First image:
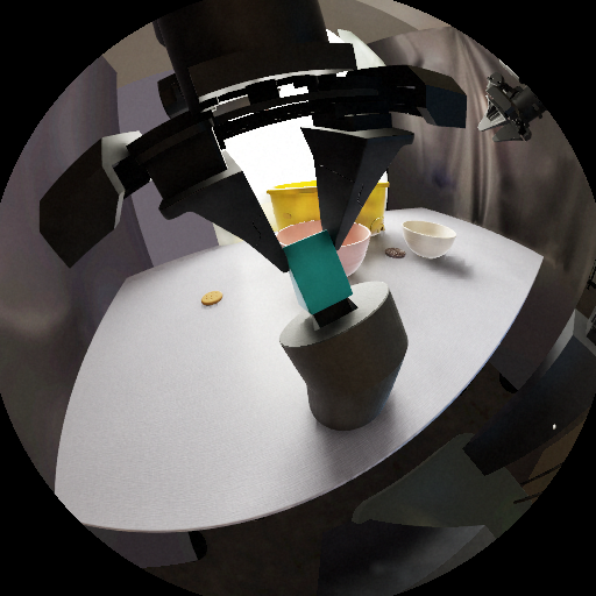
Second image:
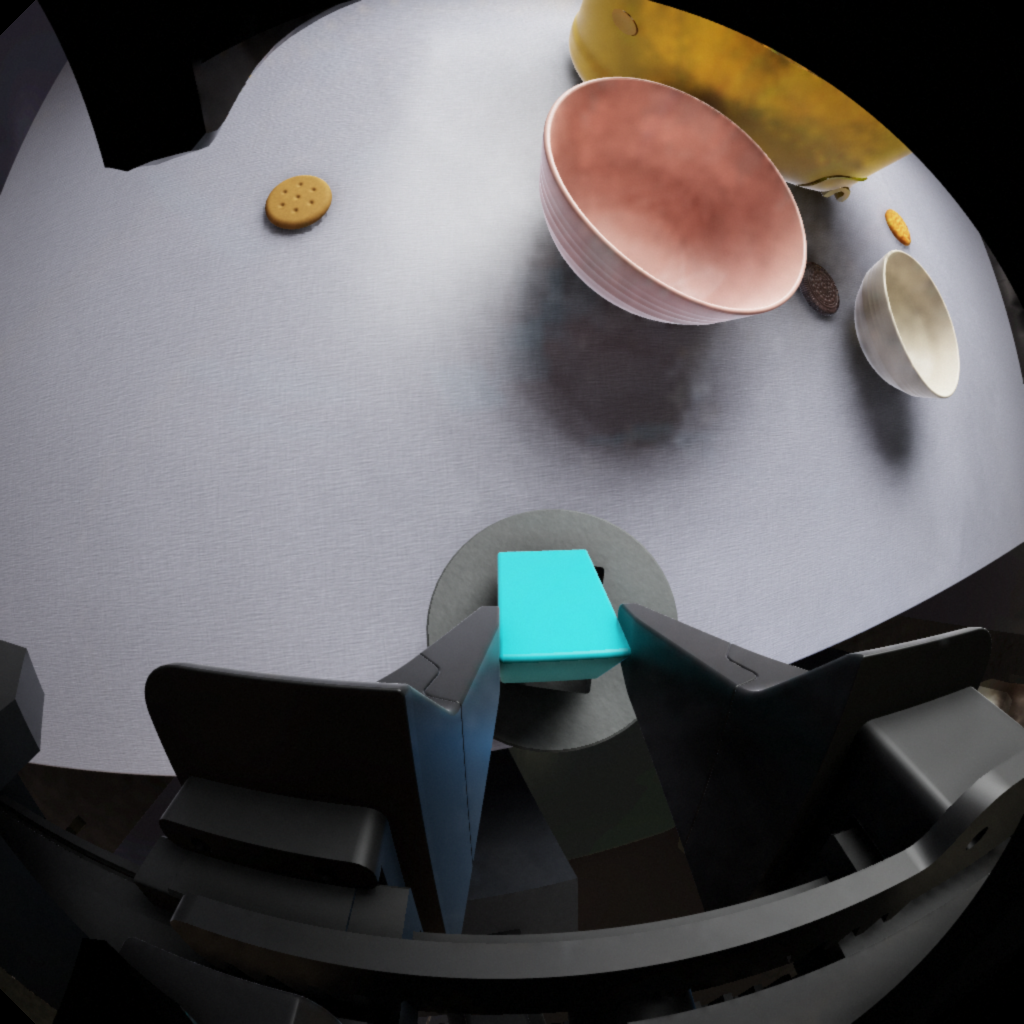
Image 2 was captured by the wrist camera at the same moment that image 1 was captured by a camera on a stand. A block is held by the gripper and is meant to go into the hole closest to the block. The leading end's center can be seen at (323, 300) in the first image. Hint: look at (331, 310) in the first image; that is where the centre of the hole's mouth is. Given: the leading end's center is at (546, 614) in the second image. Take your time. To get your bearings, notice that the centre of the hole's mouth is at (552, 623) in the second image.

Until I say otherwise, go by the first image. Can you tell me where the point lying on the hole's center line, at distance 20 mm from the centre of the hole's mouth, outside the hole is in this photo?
(318, 284)
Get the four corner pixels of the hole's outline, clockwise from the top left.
(311, 311), (344, 293), (358, 308), (314, 331)
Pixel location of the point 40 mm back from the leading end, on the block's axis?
(299, 244)
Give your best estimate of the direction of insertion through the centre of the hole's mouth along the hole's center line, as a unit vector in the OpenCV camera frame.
[0.48, 0.86, 0.18]
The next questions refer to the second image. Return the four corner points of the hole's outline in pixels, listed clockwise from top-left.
(518, 556), (604, 567), (589, 694), (495, 680)
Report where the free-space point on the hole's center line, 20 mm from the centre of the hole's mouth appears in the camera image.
(552, 606)
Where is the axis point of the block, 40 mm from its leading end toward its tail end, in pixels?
(559, 567)
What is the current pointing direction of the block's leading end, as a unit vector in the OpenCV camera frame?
[-0.01, 0.46, 0.89]
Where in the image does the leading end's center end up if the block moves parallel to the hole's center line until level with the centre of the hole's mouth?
(546, 621)
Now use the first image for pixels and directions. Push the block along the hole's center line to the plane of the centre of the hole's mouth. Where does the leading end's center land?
(328, 311)
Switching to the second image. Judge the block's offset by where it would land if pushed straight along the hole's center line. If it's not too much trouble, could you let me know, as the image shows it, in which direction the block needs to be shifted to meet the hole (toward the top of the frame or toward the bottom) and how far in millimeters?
Toward the bottom of the frame, 0.6 mm
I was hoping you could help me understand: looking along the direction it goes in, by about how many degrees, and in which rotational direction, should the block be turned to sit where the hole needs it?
12° clockwise
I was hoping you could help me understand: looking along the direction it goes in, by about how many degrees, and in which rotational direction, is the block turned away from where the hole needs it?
12° counterclockwise
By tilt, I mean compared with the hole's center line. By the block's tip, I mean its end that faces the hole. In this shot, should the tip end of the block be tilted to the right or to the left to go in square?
It should be tilted to the right.
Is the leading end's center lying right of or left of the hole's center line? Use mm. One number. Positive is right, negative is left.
-1.9
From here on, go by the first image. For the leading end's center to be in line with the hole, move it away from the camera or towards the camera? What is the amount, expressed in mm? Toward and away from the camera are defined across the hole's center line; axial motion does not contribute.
towards, 0.3 mm
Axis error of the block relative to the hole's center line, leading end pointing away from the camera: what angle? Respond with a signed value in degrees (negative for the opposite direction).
-1
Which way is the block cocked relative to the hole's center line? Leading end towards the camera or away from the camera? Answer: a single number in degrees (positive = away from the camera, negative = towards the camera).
-1
